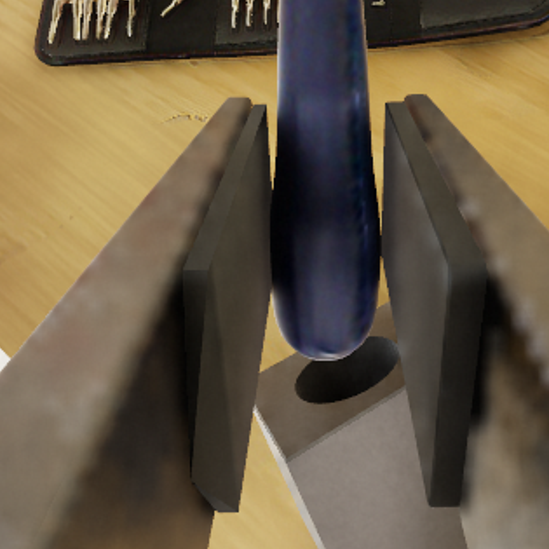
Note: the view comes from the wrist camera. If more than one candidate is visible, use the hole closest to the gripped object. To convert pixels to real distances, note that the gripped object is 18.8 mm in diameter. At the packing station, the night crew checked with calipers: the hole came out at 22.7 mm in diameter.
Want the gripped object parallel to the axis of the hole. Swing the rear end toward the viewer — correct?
no
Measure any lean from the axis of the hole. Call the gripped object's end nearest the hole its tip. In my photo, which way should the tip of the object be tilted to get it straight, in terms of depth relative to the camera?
Toward the camera
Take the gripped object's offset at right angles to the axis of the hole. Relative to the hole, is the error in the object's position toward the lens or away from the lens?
Toward the lens
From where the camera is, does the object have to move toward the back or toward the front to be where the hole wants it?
back
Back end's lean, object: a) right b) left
a
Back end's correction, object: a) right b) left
b
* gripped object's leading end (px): x=326, y=348
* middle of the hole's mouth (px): x=346, y=367
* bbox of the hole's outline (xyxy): [295, 336, 399, 403]
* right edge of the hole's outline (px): x=397, y=344
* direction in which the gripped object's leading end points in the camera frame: [0.02, 0.96, 0.27]
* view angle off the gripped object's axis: 60.5 deg
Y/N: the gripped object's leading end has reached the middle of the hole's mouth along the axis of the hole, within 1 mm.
no
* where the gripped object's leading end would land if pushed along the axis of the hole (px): x=350, y=405
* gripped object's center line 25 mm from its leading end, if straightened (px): x=273, y=219
